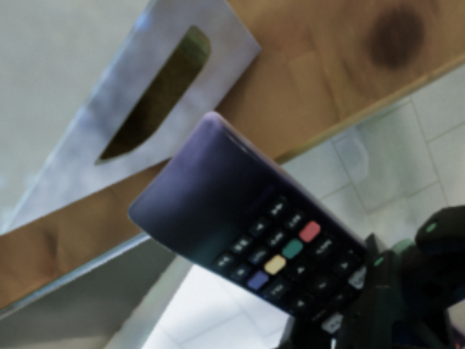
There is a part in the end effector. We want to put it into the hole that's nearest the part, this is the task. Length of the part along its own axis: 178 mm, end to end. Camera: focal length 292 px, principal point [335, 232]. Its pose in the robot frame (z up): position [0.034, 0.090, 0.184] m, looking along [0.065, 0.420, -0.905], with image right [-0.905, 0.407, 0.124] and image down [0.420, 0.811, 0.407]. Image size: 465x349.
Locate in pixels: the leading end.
[167, 157]

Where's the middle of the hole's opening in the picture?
[161, 101]

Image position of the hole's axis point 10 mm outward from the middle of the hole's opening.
[190, 125]

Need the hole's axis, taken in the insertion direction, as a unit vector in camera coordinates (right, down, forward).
[-0.71, -0.60, -0.37]

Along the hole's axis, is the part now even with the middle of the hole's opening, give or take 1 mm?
no

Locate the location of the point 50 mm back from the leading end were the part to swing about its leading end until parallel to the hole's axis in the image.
[288, 250]

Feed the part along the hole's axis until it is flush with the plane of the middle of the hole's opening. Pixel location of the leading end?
[132, 131]

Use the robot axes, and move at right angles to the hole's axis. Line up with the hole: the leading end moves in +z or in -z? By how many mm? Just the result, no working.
-z, 4.8 mm

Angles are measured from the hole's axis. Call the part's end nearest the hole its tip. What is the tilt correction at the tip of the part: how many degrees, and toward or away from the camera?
10° away from the camera

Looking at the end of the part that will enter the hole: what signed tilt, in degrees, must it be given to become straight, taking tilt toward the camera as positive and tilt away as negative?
-10°

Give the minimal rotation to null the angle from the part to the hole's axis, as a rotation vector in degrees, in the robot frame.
[9, 4, 2]

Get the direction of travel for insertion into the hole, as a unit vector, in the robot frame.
[0.36, -0.93, 0.00]

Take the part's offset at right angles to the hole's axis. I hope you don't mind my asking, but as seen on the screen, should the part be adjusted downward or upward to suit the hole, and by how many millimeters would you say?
Upward, 12.5 mm

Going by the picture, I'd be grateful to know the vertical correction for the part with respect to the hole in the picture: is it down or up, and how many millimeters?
Up, 12.5 mm
